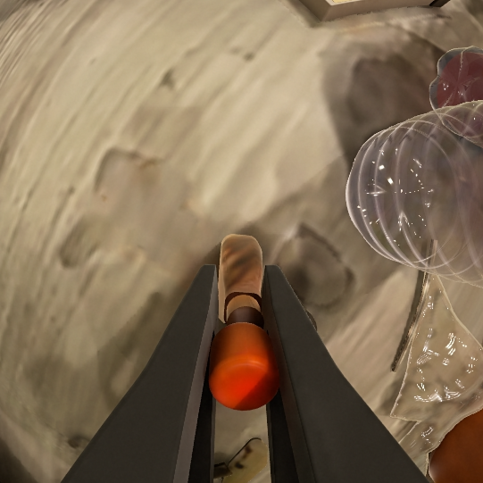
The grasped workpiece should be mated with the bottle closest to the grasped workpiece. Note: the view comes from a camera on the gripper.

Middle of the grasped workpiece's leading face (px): [241, 347]
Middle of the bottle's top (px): [245, 323]
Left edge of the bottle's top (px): [226, 326]
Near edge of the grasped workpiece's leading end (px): [237, 320]
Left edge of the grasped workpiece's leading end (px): [211, 351]
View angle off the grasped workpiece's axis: 30 degrees
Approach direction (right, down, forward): [-0.10, -0.24, 0.97]
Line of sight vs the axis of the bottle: 23 degrees
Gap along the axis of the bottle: 12.4 mm
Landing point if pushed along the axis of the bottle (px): [238, 324]

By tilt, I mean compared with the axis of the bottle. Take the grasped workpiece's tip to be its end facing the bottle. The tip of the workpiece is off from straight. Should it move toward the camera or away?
away
